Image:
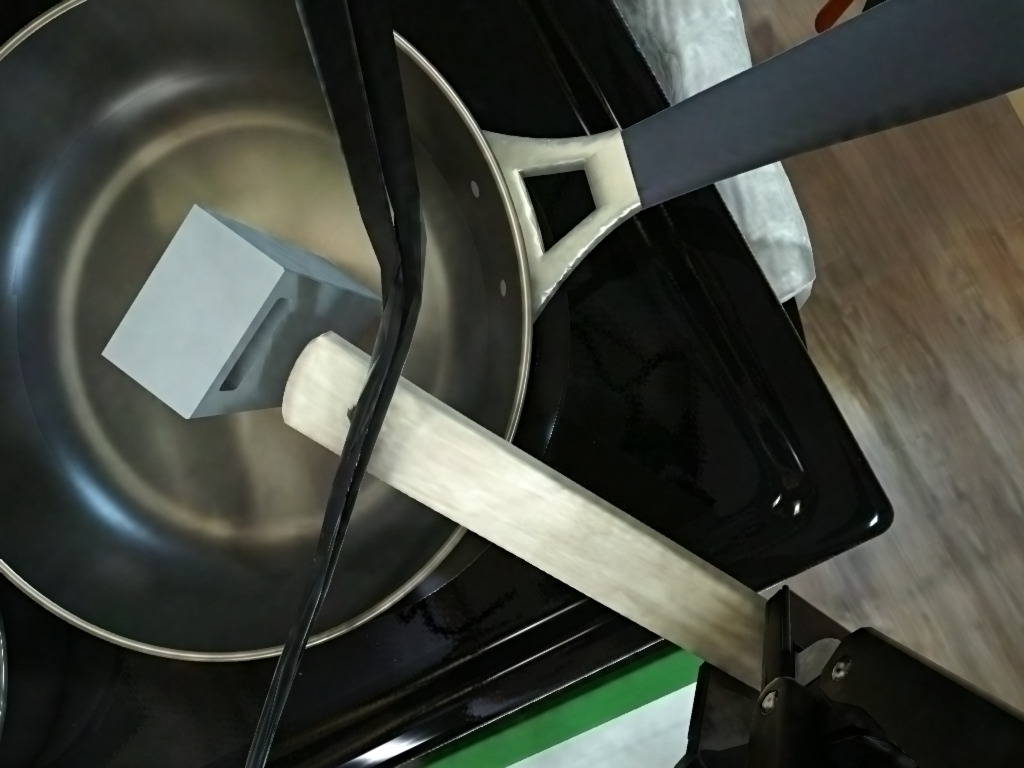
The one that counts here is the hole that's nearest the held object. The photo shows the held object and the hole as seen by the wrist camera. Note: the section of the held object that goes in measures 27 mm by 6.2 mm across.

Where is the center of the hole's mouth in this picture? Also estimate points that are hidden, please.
(256, 345)

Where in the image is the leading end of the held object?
(294, 369)

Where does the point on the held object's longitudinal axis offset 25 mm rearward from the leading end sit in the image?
(381, 421)

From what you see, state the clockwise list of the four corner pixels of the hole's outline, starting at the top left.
(278, 296), (294, 300), (235, 390), (217, 391)

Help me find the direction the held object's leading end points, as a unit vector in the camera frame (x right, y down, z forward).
[-0.86, -0.51, -0.01]

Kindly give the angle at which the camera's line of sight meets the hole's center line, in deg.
65 deg

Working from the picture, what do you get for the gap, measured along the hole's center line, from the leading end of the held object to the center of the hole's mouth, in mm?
13.6 mm

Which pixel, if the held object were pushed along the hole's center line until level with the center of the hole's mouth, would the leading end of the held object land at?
(252, 338)

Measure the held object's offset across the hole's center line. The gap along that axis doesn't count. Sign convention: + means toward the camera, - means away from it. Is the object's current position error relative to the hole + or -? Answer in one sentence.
The error is +.

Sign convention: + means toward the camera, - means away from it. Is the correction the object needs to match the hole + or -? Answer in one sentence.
The correction is -.

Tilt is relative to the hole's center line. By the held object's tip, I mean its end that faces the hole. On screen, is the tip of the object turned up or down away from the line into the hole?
down

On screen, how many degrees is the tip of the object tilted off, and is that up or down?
6°, down

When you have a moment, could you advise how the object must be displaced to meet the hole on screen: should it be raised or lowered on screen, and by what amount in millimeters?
Lowered, 0.8 mm

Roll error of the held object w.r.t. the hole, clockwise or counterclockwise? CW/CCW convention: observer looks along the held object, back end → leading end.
Counterclockwise

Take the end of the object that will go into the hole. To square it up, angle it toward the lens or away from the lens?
Away from the lens

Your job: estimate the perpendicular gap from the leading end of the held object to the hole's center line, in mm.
4.2 mm
